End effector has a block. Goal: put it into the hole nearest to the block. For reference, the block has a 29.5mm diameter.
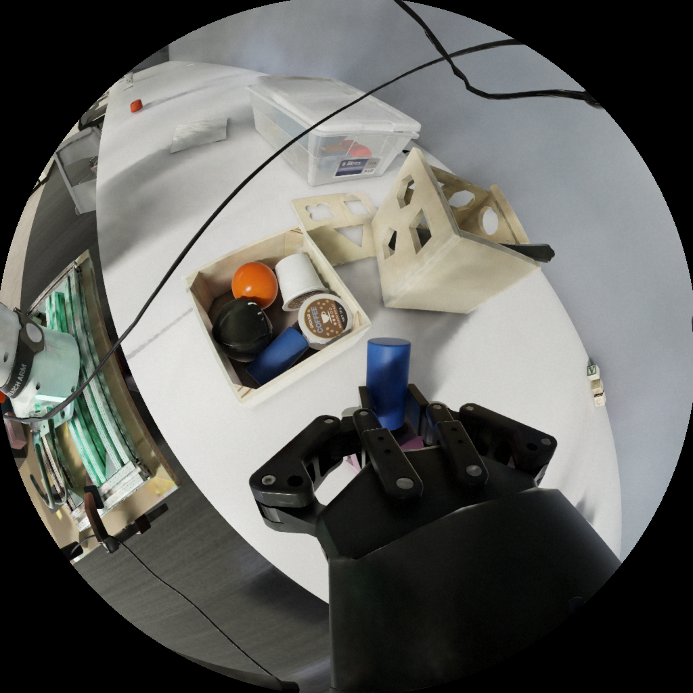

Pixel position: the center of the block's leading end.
(384, 420)
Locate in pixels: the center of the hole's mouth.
(386, 431)
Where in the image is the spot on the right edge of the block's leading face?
(403, 420)
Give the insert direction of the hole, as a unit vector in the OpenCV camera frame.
[0.25, 0.95, 0.18]
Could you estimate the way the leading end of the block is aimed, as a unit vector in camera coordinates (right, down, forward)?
[-0.01, 0.98, 0.22]
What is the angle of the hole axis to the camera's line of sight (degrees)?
58 degrees
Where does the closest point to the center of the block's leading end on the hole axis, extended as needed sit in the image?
(384, 422)
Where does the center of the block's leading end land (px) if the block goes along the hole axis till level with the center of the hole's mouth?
(386, 429)
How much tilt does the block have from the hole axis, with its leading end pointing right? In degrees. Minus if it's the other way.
-15
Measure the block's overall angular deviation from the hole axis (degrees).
15 degrees
